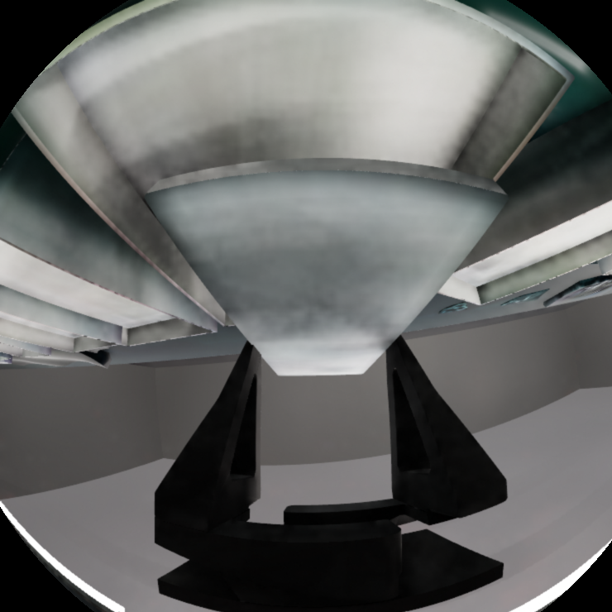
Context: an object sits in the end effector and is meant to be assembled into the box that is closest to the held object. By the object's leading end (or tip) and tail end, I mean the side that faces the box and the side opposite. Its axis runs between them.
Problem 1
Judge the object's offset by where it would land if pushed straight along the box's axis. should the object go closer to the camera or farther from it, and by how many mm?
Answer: closer to the camera, 18.0 mm

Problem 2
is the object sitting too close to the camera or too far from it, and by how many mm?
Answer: too far from the camera, 18.0 mm

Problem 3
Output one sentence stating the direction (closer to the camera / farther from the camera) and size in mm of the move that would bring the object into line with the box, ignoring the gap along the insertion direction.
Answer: Move it 18.0 mm closer to the camera.

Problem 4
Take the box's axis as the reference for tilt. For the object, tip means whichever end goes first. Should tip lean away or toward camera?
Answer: toward

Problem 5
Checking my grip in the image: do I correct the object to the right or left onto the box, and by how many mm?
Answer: Left, 5.8 mm

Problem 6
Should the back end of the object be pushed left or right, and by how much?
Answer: Right, 5°

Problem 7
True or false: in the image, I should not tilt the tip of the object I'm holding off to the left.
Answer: False

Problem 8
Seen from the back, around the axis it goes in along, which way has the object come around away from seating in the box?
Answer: Counterclockwise
